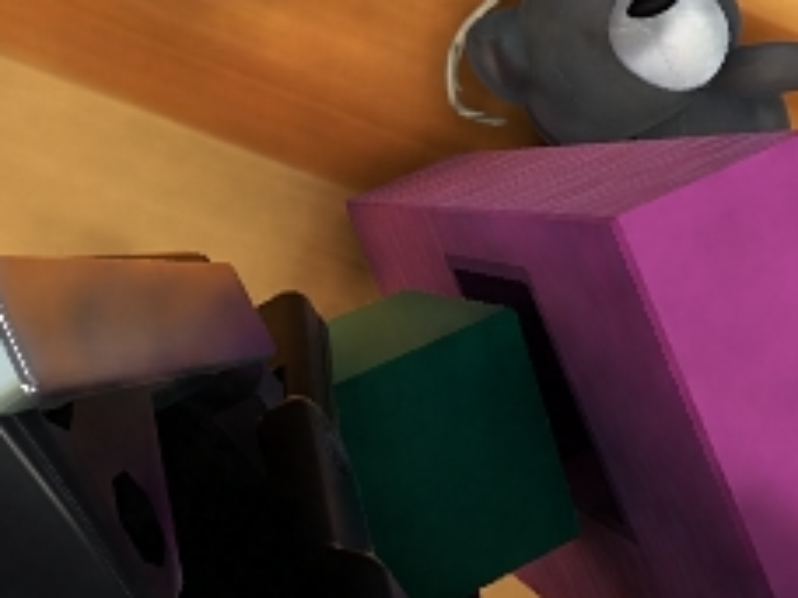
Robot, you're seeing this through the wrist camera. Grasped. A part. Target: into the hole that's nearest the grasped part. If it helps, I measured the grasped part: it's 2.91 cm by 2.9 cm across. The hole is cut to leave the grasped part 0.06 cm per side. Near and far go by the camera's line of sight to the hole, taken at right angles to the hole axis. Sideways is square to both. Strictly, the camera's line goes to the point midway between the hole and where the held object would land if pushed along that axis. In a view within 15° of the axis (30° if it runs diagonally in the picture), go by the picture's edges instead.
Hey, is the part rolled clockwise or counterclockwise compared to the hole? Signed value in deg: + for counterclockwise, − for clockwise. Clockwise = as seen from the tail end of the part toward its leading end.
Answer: -5
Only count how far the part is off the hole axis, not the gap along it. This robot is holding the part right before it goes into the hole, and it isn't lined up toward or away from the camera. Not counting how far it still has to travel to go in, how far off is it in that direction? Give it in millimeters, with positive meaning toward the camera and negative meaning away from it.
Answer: -5 mm
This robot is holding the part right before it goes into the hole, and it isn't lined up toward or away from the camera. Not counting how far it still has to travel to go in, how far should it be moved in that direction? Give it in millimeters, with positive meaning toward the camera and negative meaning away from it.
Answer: +5 mm
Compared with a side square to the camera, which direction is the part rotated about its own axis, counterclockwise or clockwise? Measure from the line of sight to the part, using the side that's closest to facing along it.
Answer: clockwise
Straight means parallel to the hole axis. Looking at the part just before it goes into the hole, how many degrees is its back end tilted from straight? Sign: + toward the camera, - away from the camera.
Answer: +12°
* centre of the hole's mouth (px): [531, 385]
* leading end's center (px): [489, 401]
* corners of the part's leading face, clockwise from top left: [407, 286], [516, 306], [585, 536], [465, 484]
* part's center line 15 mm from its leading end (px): [393, 447]
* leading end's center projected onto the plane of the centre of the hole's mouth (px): [520, 387]
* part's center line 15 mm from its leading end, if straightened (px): [387, 450]
